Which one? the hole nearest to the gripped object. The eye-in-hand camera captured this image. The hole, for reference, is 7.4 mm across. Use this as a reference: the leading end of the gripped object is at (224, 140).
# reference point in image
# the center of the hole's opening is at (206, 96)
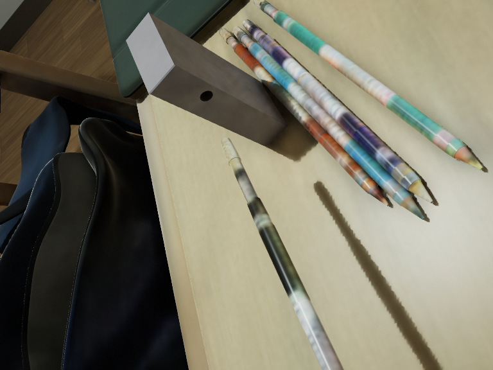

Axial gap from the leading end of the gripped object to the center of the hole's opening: 27.1 mm
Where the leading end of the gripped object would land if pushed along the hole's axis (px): (206, 105)
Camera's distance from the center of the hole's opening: 26.4 cm
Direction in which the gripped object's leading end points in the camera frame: [-0.35, -0.74, 0.57]
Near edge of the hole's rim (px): (204, 91)
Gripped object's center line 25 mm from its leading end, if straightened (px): (243, 176)

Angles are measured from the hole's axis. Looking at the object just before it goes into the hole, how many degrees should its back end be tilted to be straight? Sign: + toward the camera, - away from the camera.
-3°

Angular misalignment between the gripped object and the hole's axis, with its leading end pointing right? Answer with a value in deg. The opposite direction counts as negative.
1

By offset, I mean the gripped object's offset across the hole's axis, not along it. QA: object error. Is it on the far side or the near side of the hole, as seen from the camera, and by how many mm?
Far side, 6.8 mm

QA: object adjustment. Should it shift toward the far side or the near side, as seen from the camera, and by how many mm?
Near side, 6.8 mm
